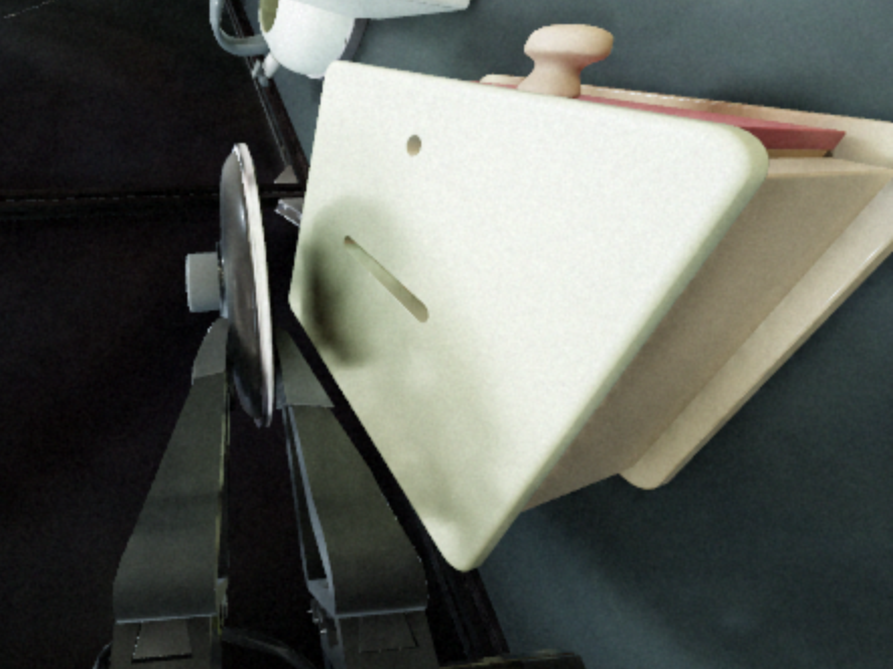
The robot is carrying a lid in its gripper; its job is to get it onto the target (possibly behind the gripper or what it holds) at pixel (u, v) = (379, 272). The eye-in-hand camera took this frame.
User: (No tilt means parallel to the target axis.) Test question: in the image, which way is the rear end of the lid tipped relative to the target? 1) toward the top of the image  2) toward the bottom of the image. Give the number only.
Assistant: 1
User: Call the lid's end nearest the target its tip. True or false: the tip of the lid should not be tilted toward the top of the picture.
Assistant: False
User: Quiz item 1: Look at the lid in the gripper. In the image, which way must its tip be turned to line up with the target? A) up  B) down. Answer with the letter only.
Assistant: A
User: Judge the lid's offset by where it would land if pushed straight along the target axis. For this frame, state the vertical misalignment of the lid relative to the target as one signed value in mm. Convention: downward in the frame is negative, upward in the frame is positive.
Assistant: +3.0 mm
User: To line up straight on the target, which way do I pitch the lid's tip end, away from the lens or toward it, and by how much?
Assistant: Away from the lens, 12°
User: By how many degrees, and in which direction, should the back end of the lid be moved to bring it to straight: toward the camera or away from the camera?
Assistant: 12°, toward the camera
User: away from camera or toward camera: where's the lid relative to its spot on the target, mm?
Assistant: away from camera, 32.0 mm
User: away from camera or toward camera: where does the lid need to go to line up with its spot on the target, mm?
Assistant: toward camera, 32.0 mm
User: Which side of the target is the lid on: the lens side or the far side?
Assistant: the far side
